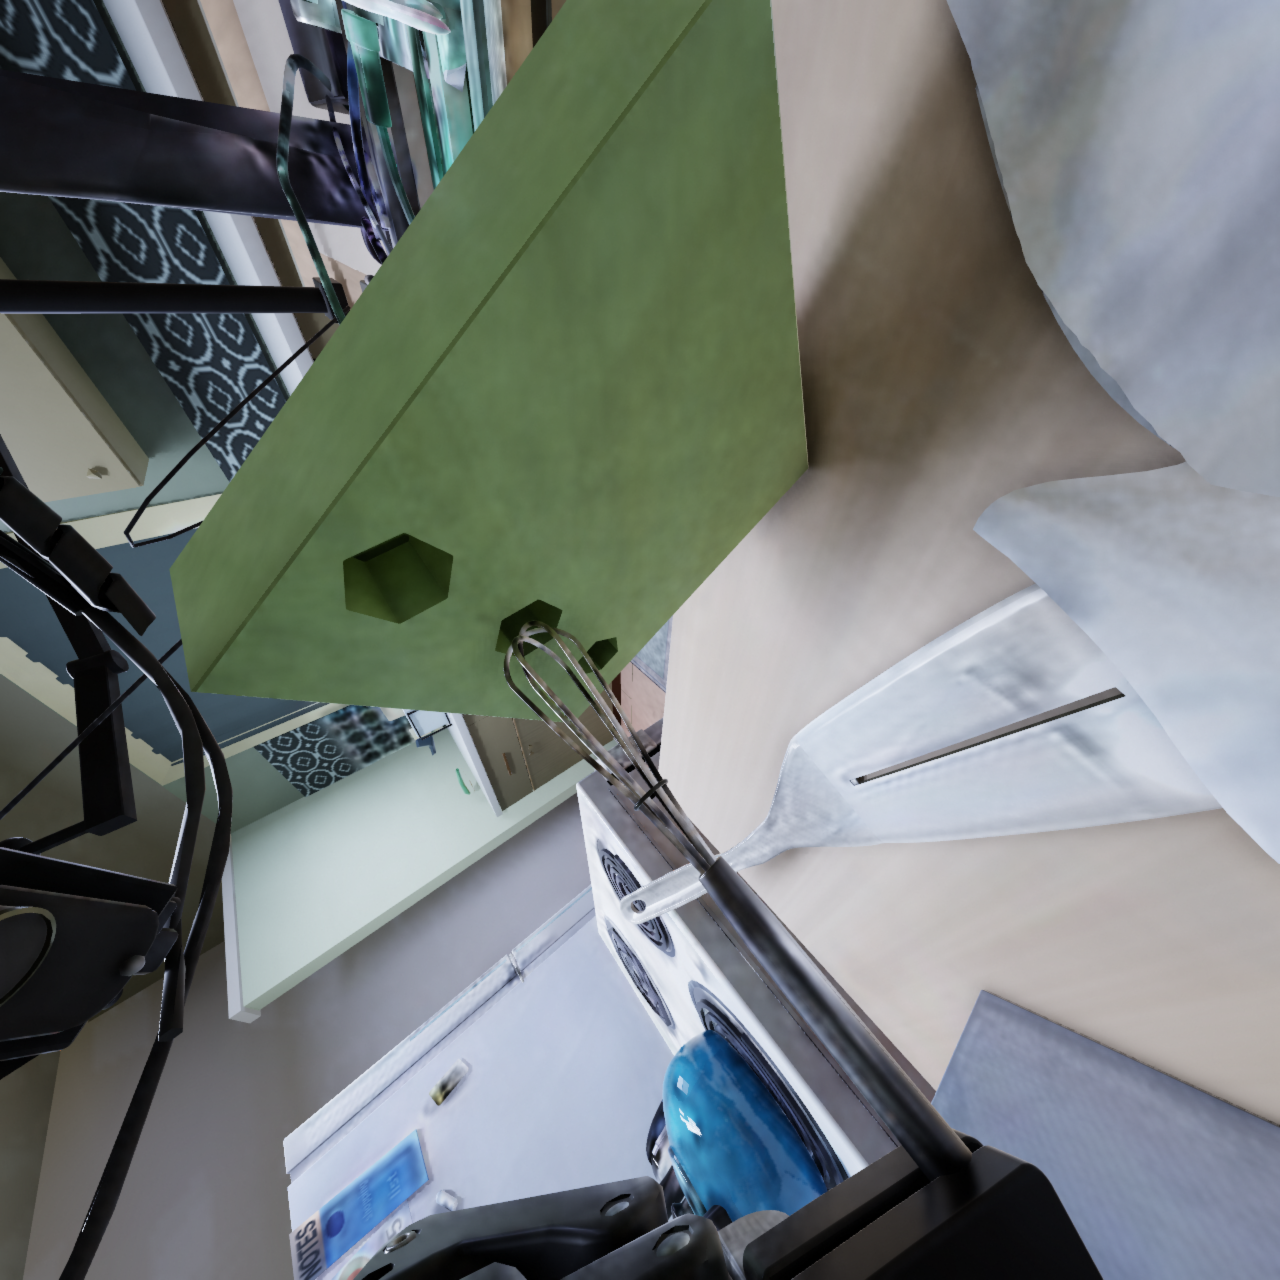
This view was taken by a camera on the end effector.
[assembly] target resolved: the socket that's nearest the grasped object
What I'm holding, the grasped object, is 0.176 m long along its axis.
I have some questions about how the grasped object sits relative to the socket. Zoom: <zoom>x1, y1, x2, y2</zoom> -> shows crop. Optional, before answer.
<zoom>380, 510, 710, 840</zoom>
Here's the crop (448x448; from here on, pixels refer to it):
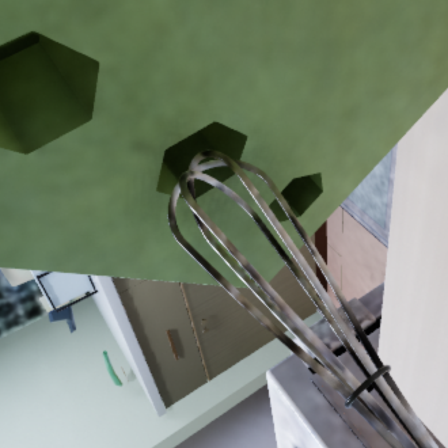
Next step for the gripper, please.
Tilt the grasped object's rear end 4.3 degrees to the near side, pivoting on its leading end. Move the grasped object 2.2 mm right and 5.7 mm to the far side. Then push it straight in.
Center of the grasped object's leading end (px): x=190, y=165
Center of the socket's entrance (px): x=203, y=162
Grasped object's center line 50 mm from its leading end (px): x=376, y=398
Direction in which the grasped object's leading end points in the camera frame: [-0.64, -0.67, 0.38]
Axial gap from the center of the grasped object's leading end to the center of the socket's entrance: 3.3 mm
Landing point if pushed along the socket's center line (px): x=181, y=154
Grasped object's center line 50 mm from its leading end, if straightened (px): x=369, y=400
